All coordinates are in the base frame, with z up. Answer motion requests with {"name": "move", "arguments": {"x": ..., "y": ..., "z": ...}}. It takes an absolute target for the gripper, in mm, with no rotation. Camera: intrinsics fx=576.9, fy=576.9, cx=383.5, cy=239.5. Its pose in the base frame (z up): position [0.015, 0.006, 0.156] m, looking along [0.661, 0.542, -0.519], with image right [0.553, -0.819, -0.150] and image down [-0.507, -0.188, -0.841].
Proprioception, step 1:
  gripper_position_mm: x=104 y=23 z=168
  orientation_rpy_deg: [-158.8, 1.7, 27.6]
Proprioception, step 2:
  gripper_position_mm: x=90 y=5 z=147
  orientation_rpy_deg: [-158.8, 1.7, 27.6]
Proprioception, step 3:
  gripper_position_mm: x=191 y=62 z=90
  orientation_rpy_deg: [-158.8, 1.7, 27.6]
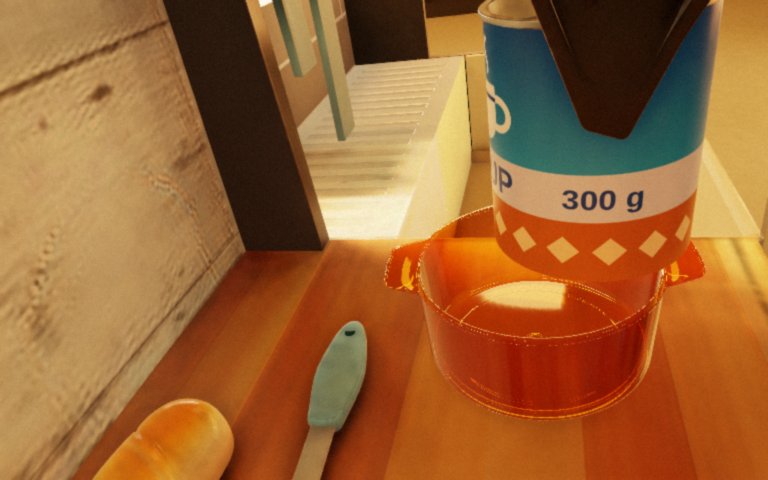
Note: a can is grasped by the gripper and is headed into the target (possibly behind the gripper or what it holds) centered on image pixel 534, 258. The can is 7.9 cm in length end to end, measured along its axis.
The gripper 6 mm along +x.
{"name": "move", "arguments": {"x": 197, "y": 62, "z": 90}}
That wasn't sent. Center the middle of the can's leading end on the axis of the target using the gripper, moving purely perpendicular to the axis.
{"name": "move", "arguments": {"x": 171, "y": 74, "z": 90}}
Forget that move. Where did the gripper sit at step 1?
x=104 y=23 z=168
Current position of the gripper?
x=191 y=62 z=90
